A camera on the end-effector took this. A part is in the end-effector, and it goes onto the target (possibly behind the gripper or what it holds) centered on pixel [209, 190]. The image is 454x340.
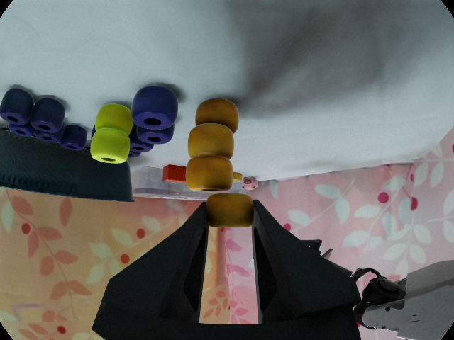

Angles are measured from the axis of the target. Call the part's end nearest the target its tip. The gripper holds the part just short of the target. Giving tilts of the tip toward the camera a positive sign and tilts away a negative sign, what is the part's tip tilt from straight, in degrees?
-3.6°

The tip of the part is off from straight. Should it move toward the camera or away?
toward

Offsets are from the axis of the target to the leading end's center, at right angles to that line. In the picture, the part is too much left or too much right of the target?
Too much right

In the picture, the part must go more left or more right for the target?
More left
